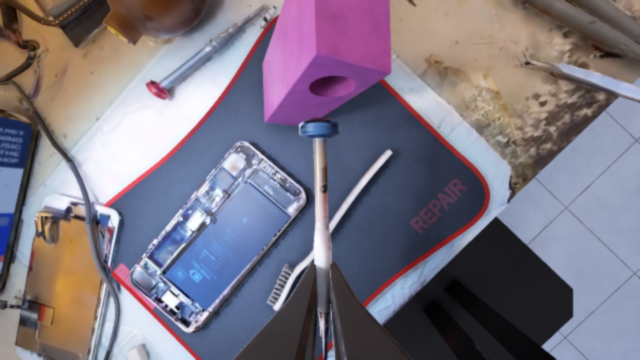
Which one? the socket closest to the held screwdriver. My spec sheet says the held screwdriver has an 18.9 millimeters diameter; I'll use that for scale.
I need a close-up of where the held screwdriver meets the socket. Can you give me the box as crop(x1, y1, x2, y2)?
crop(180, 20, 430, 270)
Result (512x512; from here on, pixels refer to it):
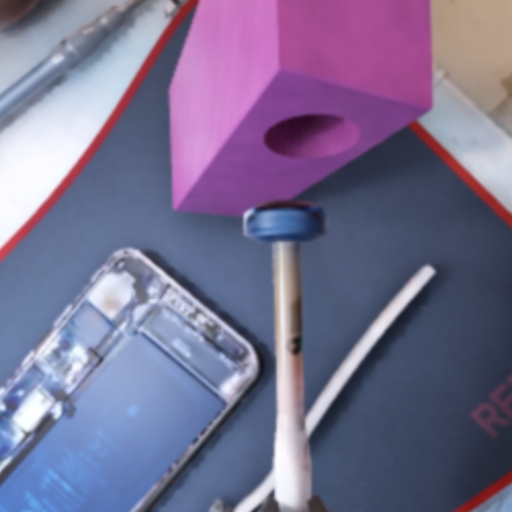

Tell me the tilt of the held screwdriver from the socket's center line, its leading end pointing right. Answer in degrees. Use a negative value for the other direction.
0.9

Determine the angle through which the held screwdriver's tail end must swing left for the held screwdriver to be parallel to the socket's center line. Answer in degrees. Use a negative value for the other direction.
-0.9

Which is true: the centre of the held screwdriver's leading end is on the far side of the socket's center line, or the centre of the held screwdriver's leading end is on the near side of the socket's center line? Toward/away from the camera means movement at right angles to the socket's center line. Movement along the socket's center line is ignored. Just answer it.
near side

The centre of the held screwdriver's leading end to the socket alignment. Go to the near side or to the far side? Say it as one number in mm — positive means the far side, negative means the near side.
4.1

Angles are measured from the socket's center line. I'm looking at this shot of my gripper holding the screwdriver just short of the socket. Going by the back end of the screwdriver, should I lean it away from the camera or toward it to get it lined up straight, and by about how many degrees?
Toward the camera, 5.3°

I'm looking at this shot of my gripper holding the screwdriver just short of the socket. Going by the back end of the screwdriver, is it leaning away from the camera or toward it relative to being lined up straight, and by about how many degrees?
Away from the camera, 5.3°

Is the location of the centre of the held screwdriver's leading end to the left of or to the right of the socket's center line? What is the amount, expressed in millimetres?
6.4 mm left

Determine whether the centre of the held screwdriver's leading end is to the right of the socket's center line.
no
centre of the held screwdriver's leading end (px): [285, 204]
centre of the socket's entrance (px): [311, 138]
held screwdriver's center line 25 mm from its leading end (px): [287, 316]
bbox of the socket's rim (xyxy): [263, 114, 360, 158]
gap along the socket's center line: 16.2 mm
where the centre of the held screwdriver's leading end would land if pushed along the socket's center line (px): [283, 131]
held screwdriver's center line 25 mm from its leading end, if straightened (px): [289, 316]
